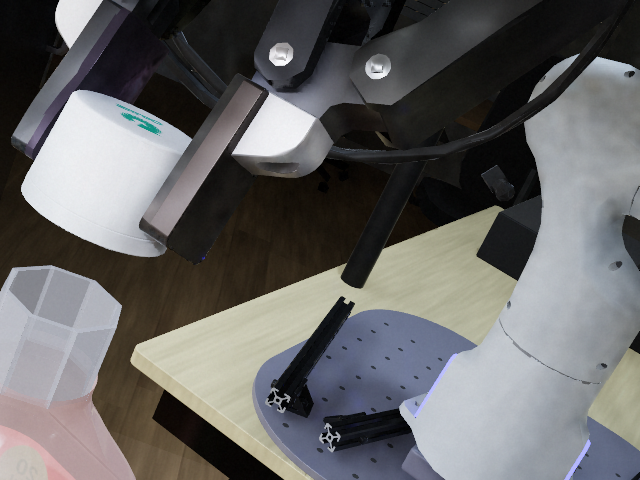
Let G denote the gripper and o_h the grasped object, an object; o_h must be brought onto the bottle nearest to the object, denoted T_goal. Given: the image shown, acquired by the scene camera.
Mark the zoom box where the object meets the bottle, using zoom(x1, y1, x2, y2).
zoom(0, 40, 320, 360)
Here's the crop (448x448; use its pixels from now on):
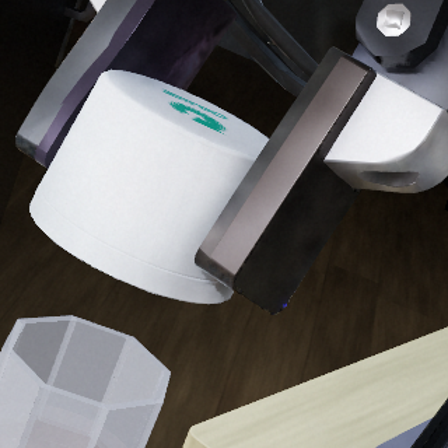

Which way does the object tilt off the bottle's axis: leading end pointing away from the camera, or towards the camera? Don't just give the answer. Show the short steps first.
If it were straight, the object would be seen about 67° from end-on
It's seen about 73° from end-on
Its top leans 73 - 67 = 6° away from the camera, so its leading end points towards the camera
Final answer: Towards

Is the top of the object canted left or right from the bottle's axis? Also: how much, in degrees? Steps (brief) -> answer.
Leading end at [133, 250]
20 mm back along its center line: [188, 134]
If it were straight, that would be at [178, 134]
The difference has a component of 9.3 px right
At about 6.92 px/mm, that's 9.3 / 6.92 = 1.3 mm
Its top leans asin(1.3 / 20) = 4° that way, so its leading end points left
Final answer: 4° right

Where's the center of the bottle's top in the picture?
[89, 360]

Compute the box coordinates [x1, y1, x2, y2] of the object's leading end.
[29, 198, 232, 305]

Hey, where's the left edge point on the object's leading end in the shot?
[30, 204]

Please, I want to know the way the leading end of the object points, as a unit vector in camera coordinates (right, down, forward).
[-0.46, 0.86, 0.21]

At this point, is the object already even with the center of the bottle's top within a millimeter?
No

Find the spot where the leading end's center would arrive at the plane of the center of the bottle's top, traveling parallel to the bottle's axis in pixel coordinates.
[90, 361]

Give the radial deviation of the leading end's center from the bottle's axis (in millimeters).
0.3
